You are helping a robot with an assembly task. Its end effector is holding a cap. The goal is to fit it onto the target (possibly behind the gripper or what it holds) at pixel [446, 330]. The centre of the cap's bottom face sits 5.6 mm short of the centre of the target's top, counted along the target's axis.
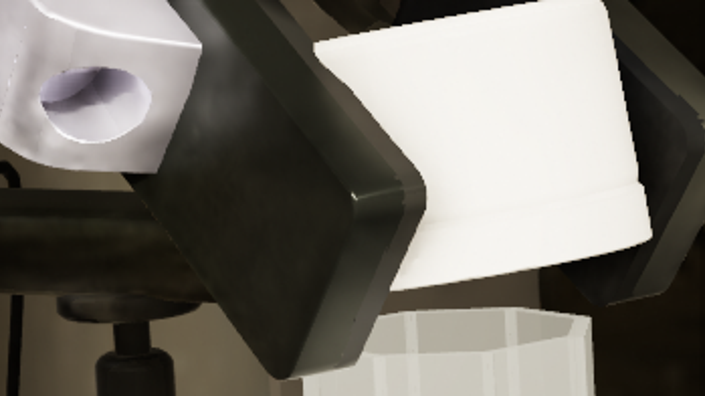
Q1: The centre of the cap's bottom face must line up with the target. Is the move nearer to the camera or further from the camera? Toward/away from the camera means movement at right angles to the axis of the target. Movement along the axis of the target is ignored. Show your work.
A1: Bottom at (471, 269), target at (446, 330)
Gap along the axis ≈ 5.6 mm
Pushed straight on, it lands at (474, 333)
Its miss has a component of 4.8 px nearer to the camera
Scale that way ≈ 1.95 px/mm
Offset = 4.8 / 1.95 = 2.5 mm
Answer: Further

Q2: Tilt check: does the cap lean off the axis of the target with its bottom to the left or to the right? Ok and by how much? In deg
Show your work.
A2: Bottom at (471, 269)
20 mm back along its center line: (432, 42)
If it were straight, that would be at (459, 39)
The difference has a component of 27.1 px to the left
At about 11.66 px/mm, that's 27.1 / 11.66 = 2.3 mm
Its upper end leans asin(2.3 / 20) = 7° that way, so its bottom points to the right
Answer: 7° right

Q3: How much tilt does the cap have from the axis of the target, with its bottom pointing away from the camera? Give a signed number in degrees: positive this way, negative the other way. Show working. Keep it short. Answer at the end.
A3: If it were straight, the cap would be seen about 81° from end-on
It's seen about 87° from end-on
Its upper end leans 87 - 81 = 6° further from the camera, so its bottom points nearer to the camera
Answer: -6
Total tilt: 9°
